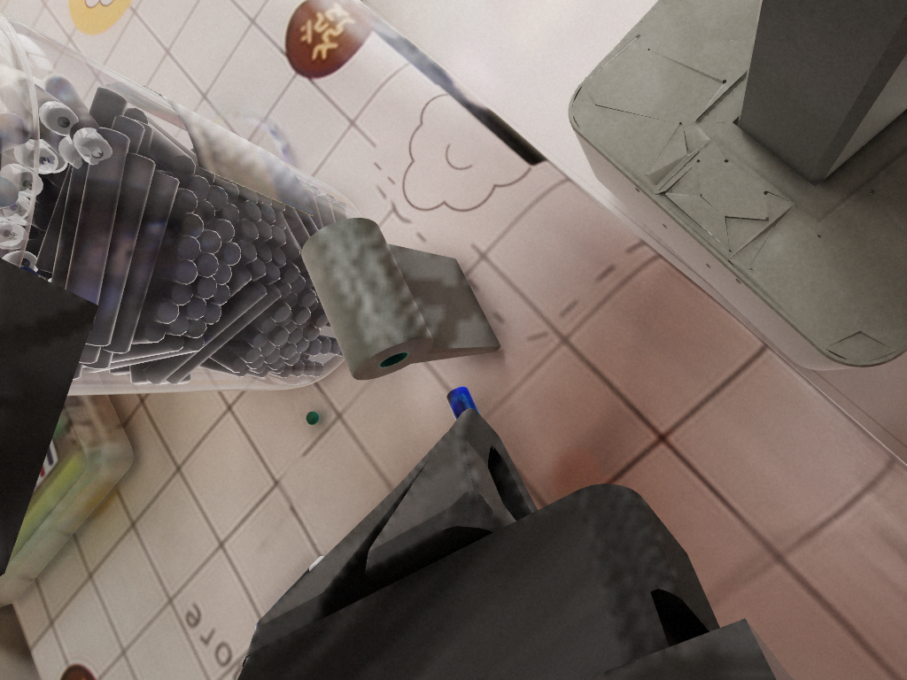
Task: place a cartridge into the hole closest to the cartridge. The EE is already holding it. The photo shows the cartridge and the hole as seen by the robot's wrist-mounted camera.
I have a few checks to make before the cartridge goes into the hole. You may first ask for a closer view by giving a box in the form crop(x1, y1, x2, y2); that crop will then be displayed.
crop(360, 320, 530, 490)
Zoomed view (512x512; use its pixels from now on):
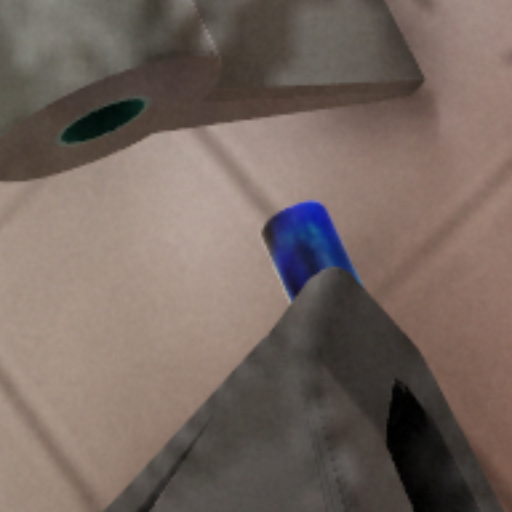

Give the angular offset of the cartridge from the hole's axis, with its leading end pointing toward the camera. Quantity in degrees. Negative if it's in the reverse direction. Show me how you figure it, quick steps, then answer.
Leading end at (290, 216)
10 mm back along its center line: (329, 301)
If it were straight, that would be at (332, 303)
The difference has a component of 1.8 px toward the camera
At about 1.23 px/mm, that's 1.8 / 1.23 = 1.5 mm
Its rear end leans asin(1.5 / 10) = 9° that way, so its leading end points away from the camera
So: -9

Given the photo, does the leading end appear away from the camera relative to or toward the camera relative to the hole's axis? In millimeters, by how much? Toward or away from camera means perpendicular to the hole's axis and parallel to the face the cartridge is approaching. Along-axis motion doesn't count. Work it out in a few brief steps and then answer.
Leading end at (290, 216), hole at (103, 121)
Gap along the axis ≈ 15.1 mm
Pushed straight in, it lands at (229, 89)
Its miss has a component of 24.4 px away from the camera
Scale that way ≈ 2.64 px/mm
Offset = 24.4 / 2.64 = 9.2 mm
So: 9.2 mm away

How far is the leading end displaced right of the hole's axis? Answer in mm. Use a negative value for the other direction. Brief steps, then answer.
Leading end at (290, 216), hole at (103, 121)
Gap along the axis ≈ 15.1 mm
Pushed straight in, it lands at (229, 89)
Its miss has a component of 128.1 px right
Scale that way ≈ 9.73 px/mm
Offset = 128.1 / 9.73 = 13.2 mm
So: 13.2

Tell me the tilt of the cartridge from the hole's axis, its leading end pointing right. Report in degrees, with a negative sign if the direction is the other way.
1
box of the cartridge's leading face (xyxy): [257, 197, 322, 234]
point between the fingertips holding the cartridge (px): (341, 343)
